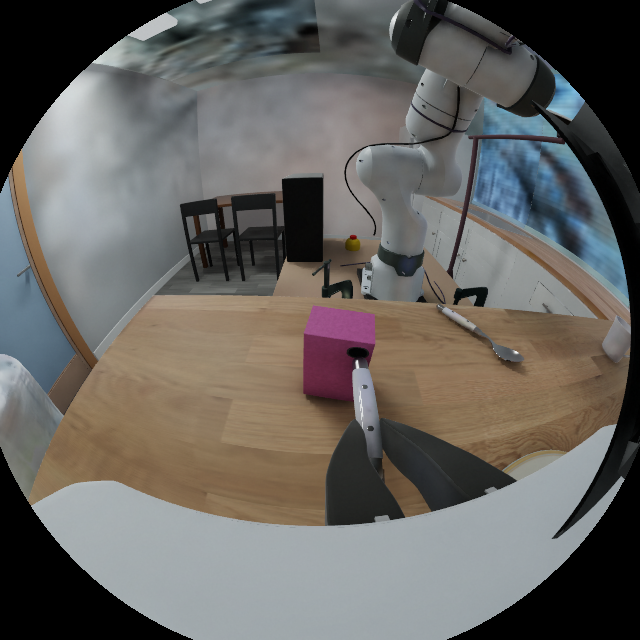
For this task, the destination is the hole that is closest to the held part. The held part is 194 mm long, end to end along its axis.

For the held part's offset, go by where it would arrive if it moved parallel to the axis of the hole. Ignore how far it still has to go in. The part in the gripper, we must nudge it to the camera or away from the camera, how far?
To the camera, 4.7 mm.
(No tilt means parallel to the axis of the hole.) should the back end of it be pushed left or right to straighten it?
left
